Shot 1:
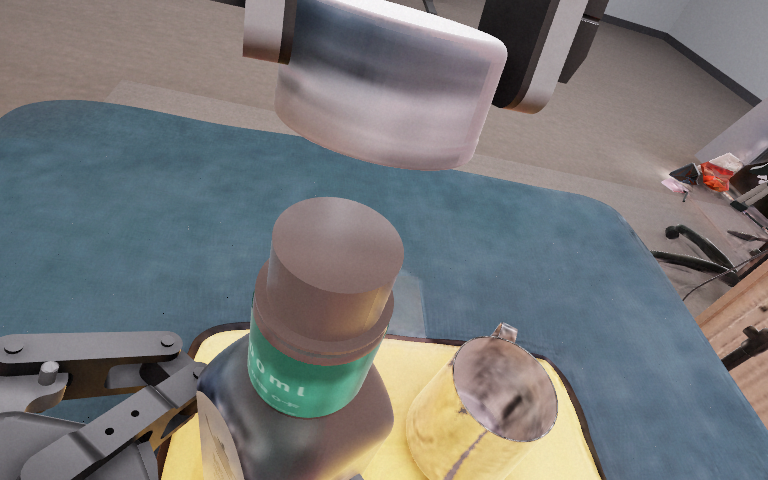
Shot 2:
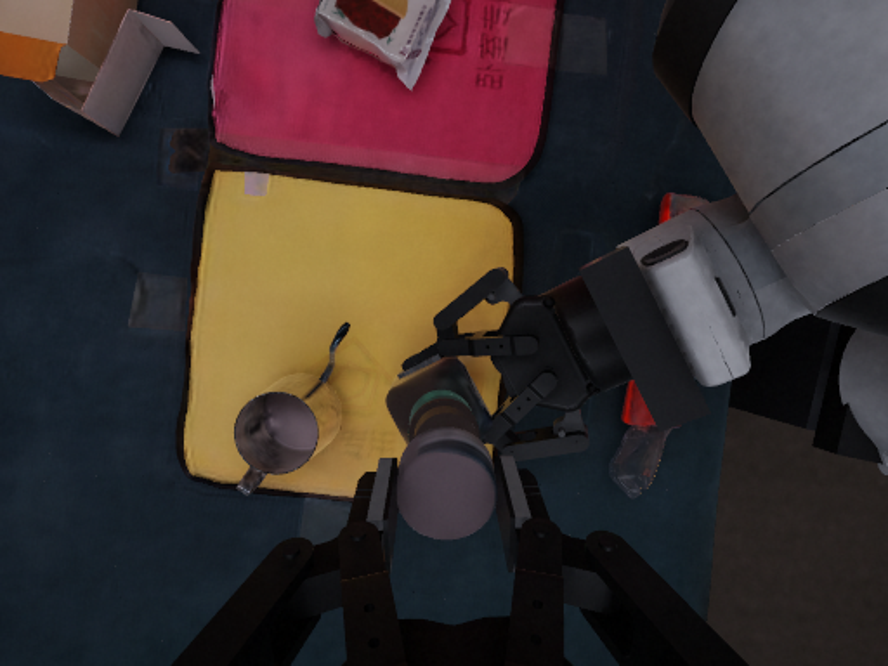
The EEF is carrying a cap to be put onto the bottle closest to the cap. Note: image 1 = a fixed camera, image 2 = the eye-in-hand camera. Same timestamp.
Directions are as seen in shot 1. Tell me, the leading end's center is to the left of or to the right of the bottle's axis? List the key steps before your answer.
Leading end at (375, 126), bottle at (340, 239)
Gap along the axis ≈ 29.9 mm
Pushed straight on, it lands at (345, 234)
Its miss has a component of 3.4 px to the right
Scale that way ≈ 4.19 px/mm
Offset = 3.4 / 4.19 = 0.8 mm
Answer: right
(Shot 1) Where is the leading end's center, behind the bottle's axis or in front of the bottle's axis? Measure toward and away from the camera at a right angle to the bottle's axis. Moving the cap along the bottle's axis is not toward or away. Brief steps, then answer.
Shot 1: leading end at (375, 126), bottle at (340, 239)
Shot 2: leading end at (445, 469), bottle at (446, 445)
Let g be the gap along the axis, d the offset away from shot 1's camera, and s the offset to the right in shot 1
s ≈ 0.8 mm
In shot 1 it looks 23.3 mm out along the axis: 0.72 g + 0.69 d = 23.3
In shot 2 it looks 9.7 mm out along the axis: 0.27 g + 0.87 d - 0.42 s = 9.7
Solving: g = 30.3 mm, d = 2.1 mm
Answer: behind
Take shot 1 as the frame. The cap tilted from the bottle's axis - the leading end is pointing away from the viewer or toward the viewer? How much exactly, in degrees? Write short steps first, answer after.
If it were straight, the cap would be seen about 62° from end-on
It's seen about 73° from end-on
Its rear end leans 73 - 62 = 11° away from the viewer, so its leading end points toward the viewer
Answer: toward, 11°
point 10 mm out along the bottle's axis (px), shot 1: (348, 208)
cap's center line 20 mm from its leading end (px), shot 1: (402, 15)
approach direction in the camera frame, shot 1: [-0.26, 0.70, 0.67]
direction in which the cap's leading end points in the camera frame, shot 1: [-0.24, 0.82, 0.51]
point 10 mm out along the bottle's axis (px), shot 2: (447, 451)
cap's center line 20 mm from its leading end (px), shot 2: (447, 497)
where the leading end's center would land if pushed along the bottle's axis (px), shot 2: (443, 449)
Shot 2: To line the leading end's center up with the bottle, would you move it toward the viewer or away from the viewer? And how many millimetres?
toward, 1.8 mm
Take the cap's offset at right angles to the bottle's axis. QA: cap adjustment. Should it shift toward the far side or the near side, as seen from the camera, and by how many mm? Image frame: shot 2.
Near side, 1.8 mm
